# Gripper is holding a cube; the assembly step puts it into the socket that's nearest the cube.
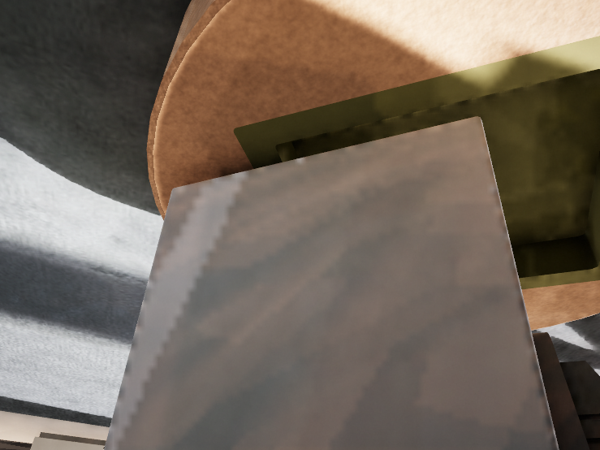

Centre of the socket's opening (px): [455, 214]
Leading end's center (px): [352, 245]
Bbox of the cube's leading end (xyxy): [170, 113, 497, 319]
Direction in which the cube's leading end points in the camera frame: [0.05, -0.78, 0.63]
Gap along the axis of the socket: 6.7 mm
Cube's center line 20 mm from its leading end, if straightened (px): [354, 313]
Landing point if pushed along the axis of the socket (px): [351, 225]

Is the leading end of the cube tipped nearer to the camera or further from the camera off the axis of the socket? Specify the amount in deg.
0.5° further

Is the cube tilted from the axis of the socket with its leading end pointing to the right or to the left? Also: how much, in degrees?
0.2° left
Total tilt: 0.6°
